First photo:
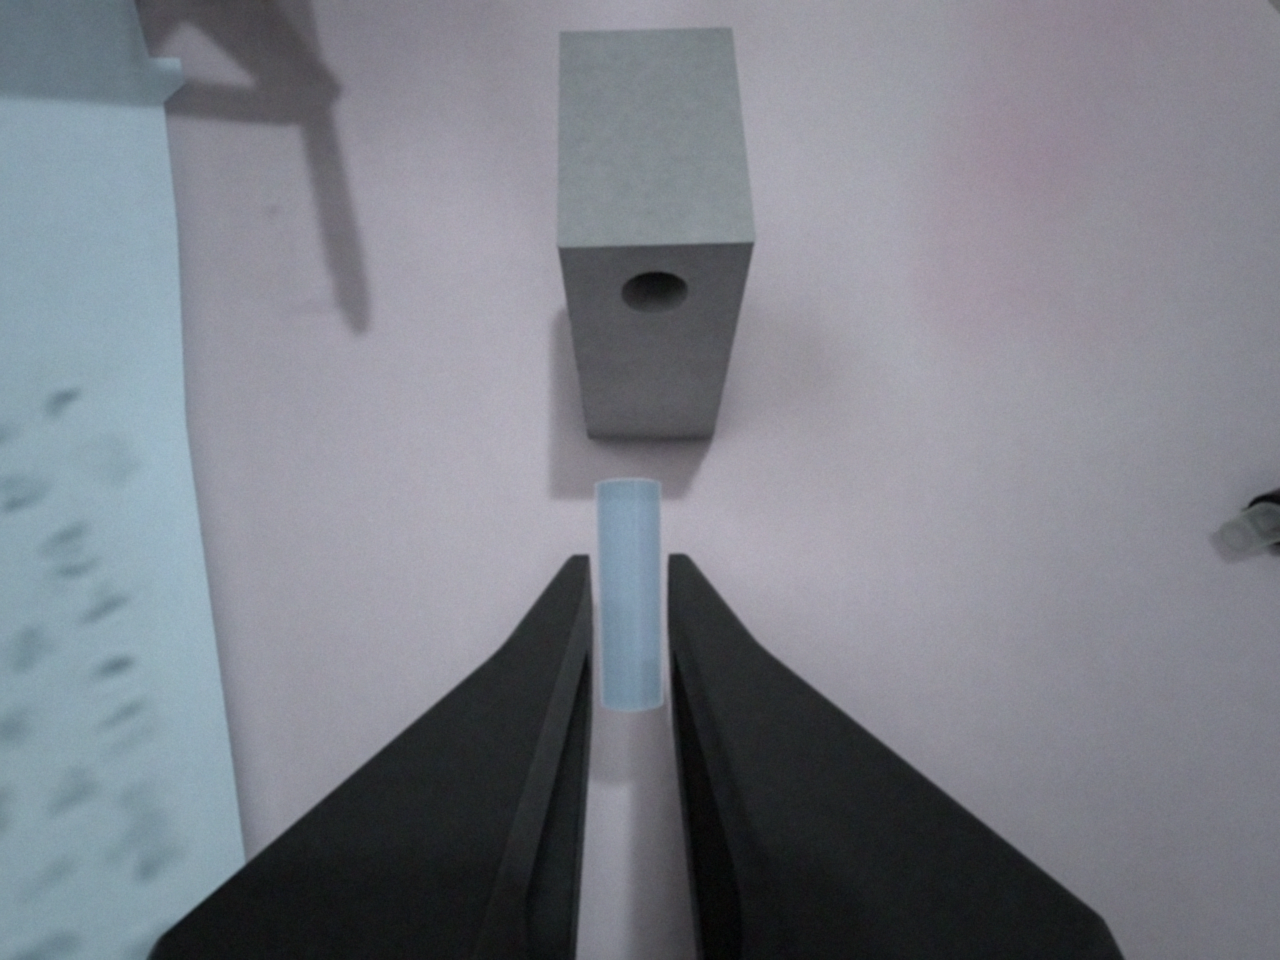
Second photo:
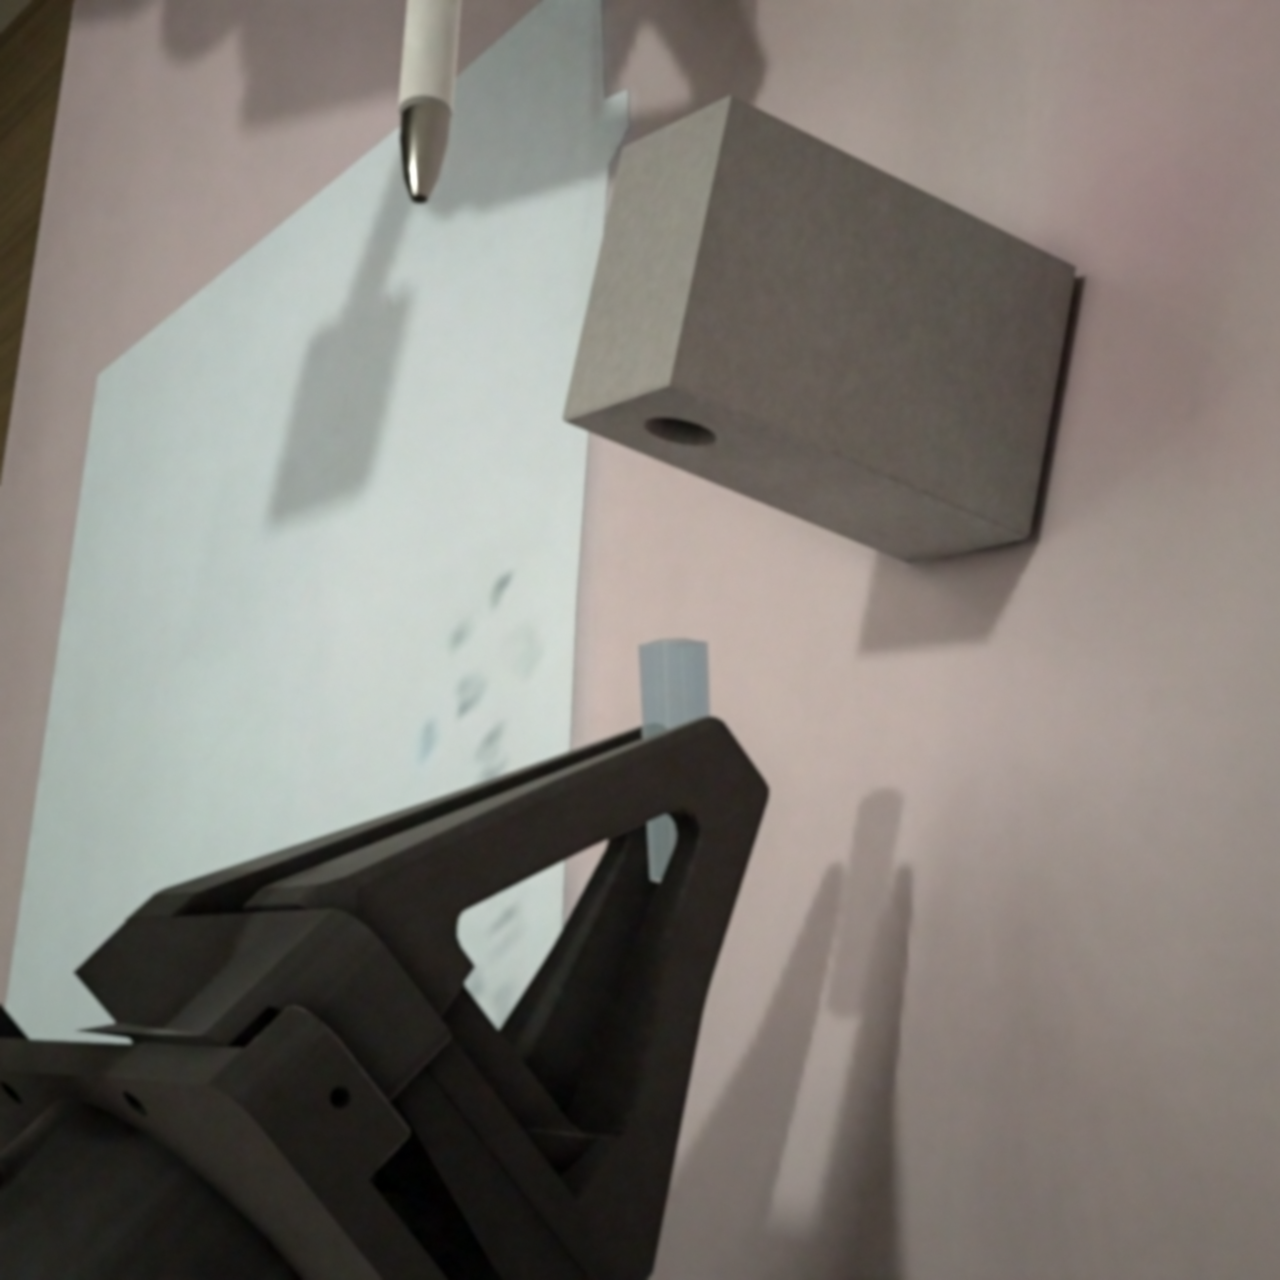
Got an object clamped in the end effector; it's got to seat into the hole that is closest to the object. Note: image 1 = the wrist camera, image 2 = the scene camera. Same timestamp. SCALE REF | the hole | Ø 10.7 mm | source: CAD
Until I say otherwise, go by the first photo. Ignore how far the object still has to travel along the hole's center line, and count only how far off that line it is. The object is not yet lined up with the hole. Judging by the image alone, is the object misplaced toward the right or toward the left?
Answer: Toward the left
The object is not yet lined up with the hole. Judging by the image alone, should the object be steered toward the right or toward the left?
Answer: Toward the right
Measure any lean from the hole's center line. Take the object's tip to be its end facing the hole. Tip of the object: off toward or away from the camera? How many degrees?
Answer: Toward, 17°
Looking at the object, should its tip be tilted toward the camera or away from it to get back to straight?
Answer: away
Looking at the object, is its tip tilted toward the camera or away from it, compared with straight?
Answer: toward
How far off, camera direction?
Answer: 8.8 mm too far from the camera.
